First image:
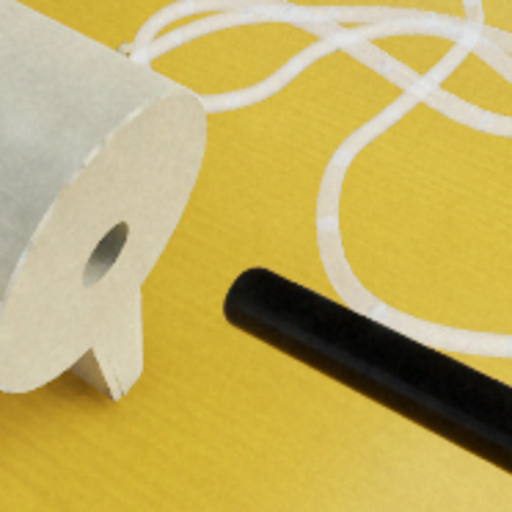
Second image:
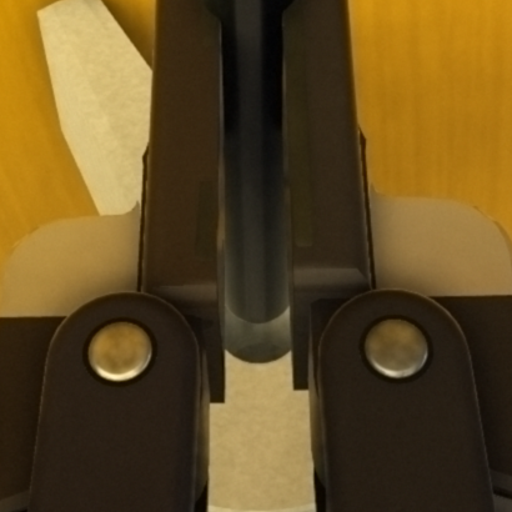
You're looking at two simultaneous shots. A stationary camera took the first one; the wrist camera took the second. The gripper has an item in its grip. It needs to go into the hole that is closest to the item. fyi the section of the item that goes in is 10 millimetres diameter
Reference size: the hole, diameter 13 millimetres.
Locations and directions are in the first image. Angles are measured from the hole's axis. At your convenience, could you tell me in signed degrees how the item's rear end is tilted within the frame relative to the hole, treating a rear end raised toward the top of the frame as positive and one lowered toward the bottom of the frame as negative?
+4°

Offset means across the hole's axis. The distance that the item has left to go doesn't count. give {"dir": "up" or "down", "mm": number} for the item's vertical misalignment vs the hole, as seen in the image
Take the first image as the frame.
{"dir": "up", "mm": 6}

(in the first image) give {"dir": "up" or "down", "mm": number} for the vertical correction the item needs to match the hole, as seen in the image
{"dir": "down", "mm": 6}

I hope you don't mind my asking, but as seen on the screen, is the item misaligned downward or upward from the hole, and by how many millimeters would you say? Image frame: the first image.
Upward, 6 mm

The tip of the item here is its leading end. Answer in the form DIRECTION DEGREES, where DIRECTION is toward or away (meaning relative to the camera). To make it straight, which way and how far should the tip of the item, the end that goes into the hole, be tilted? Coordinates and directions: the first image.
toward 5

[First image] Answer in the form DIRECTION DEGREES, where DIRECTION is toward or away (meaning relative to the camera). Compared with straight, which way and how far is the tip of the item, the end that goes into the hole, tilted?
away 5

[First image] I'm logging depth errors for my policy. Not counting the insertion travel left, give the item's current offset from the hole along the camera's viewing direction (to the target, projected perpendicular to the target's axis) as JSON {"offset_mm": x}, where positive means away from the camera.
{"offset_mm": -6}
